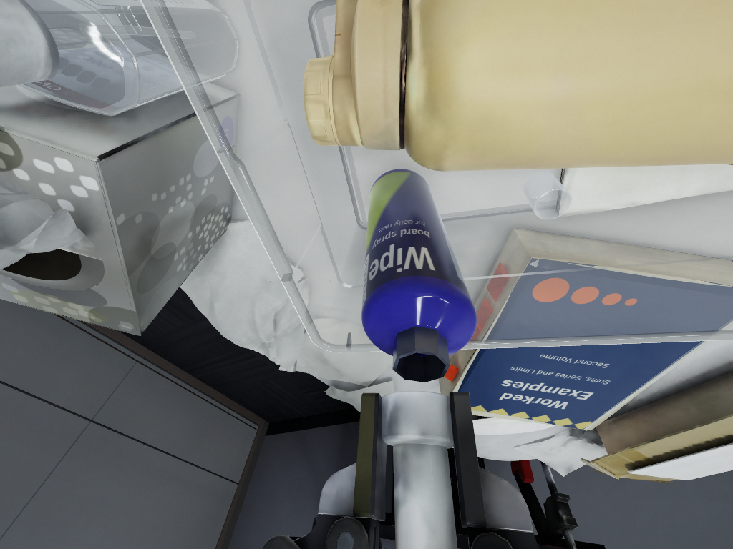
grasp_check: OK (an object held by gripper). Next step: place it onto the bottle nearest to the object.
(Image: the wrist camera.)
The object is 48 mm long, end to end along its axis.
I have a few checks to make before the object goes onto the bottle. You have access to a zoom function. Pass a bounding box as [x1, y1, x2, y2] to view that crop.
[270, 219, 600, 549]
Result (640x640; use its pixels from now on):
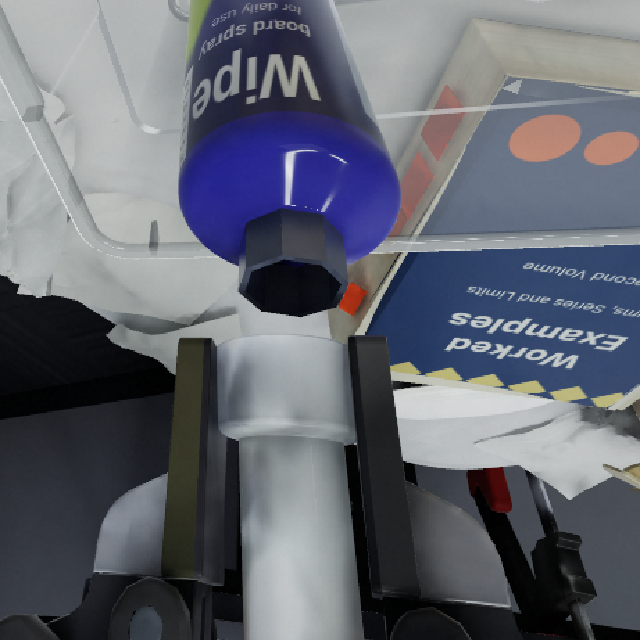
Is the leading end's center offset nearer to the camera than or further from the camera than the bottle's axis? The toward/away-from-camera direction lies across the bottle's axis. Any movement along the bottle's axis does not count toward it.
Further
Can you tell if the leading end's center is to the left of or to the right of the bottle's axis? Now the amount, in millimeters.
2 mm left
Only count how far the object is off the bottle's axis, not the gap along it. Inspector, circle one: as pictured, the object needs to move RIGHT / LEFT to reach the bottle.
Right
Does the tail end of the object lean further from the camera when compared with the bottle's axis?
Yes
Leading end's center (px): (284, 351)
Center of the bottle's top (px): (292, 288)
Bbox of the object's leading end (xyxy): [215, 332, 355, 368]
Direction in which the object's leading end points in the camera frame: [0.06, -0.81, 0.59]
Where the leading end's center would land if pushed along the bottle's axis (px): (283, 308)
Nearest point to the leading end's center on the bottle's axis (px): (293, 332)
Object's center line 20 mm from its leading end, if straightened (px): (287, 460)
